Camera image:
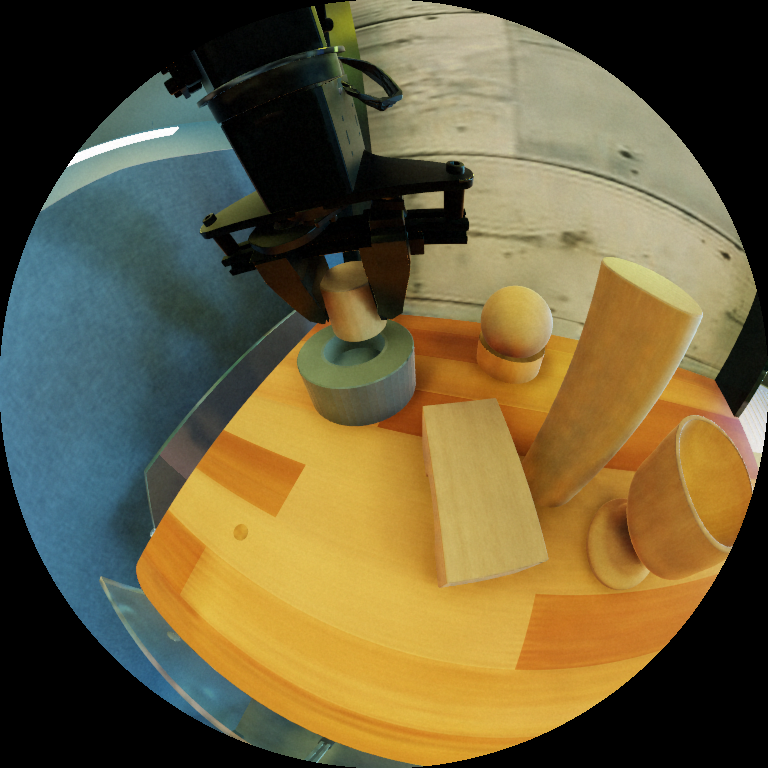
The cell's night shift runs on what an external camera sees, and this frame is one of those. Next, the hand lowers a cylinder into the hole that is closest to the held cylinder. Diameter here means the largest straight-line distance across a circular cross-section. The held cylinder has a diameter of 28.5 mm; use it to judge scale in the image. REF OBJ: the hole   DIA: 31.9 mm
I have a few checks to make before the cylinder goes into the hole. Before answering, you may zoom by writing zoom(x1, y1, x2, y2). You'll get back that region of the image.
zoom(290, 240, 460, 410)
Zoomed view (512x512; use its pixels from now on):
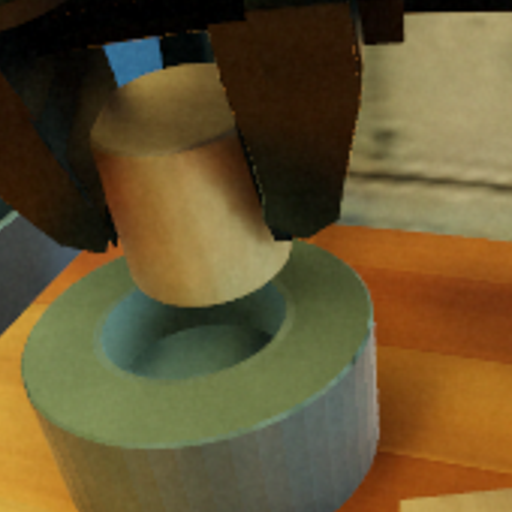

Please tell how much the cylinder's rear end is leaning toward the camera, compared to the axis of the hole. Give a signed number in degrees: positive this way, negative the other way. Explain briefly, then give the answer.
Lower end at (210, 250)
20 mm back along its center line: (186, 154)
If it were straight, that would be at (190, 145)
The difference has a component of 7.0 px toward the camera
At about 2.3 px/mm, that's 7.0 / 2.3 = 3.0 mm
Its rear end leans asin(3.0 / 20) = 9° that way, so its lower end points away from the camera
Final answer: +9

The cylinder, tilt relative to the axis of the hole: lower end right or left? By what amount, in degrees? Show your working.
Lower end at (210, 250)
20 mm back along its center line: (186, 154)
If it were straight, that would be at (190, 145)
The difference has a component of 5.9 px left
At about 6.29 px/mm, that's 5.9 / 6.29 = 0.9 mm
Its rear end leans asin(0.9 / 20) = 3° that way, so its lower end points right
Final answer: Right, 3°

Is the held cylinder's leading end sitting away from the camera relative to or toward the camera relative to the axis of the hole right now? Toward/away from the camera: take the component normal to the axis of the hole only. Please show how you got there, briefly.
Lower end at (210, 250), hole at (192, 319)
Gap along the axis ≈ 7.5 mm
Pushed straight in, it lands at (216, 286)
Its miss has a component of 27.3 px away from the camera
Scale that way ≈ 3.09 px/mm
Offset = 27.3 / 3.09 = 8.8 mm
Final answer: Away
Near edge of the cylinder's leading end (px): (222, 303)
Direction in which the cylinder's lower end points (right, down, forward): [0.13, 0.60, 0.79]
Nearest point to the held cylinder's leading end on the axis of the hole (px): (184, 282)
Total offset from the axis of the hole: 10.3 mm
